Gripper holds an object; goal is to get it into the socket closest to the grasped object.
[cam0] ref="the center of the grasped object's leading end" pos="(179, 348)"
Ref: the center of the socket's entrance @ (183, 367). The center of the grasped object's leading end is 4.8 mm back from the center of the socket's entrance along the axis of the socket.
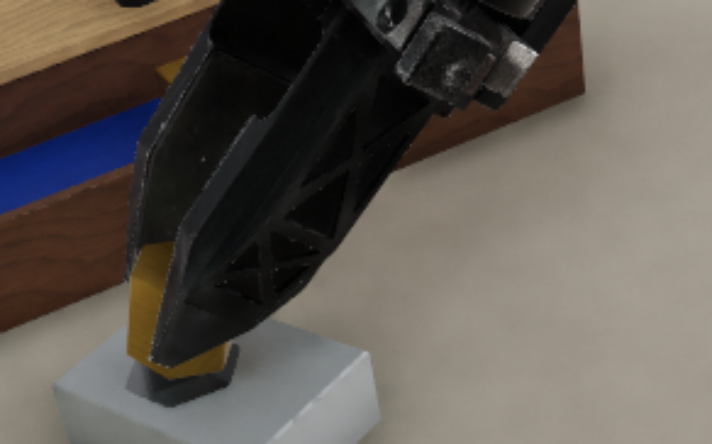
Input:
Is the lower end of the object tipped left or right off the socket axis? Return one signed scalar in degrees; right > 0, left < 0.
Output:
-15

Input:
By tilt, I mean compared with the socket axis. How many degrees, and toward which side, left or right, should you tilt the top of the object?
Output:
15 degrees, left
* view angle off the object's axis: 54°
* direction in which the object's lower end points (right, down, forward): [-0.06, 0.84, 0.54]
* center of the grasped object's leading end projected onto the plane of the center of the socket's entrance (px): (184, 367)
